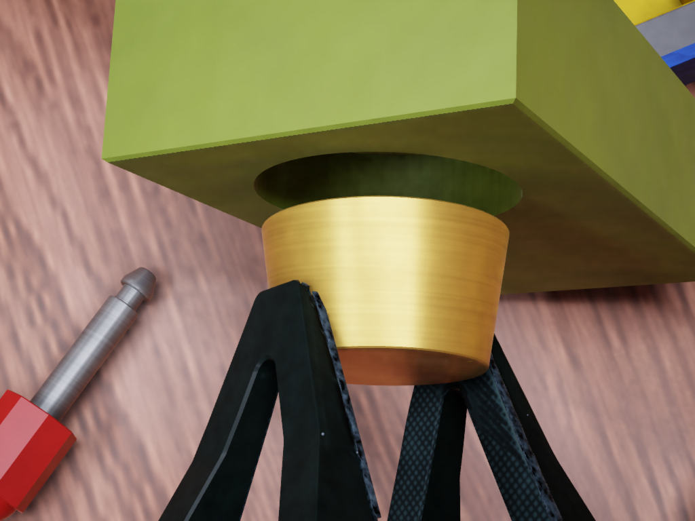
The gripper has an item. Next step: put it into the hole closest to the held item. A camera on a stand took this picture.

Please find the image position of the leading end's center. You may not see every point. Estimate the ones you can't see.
(385, 232)
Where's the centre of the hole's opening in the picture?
(387, 193)
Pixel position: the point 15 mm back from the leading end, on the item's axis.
(383, 304)
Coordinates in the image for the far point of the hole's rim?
(386, 226)
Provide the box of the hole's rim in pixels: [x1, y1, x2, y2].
[254, 151, 522, 226]
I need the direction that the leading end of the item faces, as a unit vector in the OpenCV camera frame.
[0.02, -0.97, 0.26]
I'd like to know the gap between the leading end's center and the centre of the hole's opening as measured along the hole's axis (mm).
8.6
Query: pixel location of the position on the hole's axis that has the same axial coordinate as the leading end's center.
(386, 233)
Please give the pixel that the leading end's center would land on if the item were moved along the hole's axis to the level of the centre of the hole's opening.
(386, 192)
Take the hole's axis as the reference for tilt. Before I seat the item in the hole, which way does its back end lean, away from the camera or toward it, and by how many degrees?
Toward the camera, by 2 degrees.
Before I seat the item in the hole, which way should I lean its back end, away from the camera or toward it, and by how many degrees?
Away from the camera, by 2 degrees.
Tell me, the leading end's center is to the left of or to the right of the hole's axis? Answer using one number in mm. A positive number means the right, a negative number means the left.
-0.2
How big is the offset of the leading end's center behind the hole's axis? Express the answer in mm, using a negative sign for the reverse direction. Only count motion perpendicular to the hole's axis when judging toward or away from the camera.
-0.4
